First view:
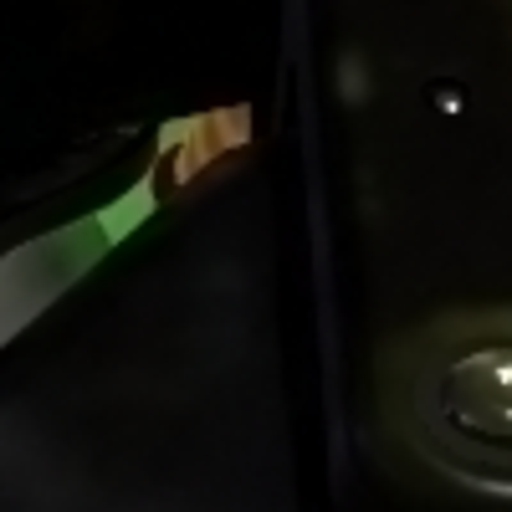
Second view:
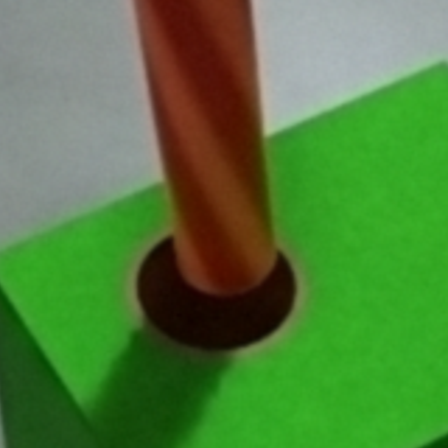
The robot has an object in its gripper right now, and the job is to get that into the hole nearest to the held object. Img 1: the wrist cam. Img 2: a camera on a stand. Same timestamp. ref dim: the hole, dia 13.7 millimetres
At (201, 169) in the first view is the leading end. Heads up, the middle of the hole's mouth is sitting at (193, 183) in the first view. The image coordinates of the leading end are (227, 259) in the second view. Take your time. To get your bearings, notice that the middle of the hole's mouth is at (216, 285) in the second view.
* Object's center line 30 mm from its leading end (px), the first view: (223, 126)
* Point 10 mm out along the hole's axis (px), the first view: (208, 174)
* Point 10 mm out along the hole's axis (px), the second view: (219, 209)
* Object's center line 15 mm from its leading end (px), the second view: (210, 133)
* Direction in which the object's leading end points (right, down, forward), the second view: [0.10, 0.64, 0.76]
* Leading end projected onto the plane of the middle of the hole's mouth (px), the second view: (226, 266)
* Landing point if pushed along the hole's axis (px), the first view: (200, 170)

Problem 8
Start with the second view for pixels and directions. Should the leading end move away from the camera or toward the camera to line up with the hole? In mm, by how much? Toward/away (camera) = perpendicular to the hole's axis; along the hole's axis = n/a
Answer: Toward, 2.2 mm

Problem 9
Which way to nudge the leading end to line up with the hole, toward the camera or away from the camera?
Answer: Toward

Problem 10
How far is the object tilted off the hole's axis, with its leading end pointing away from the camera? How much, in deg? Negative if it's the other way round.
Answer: -3

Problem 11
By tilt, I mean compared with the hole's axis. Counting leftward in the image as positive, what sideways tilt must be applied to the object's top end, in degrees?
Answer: -7°
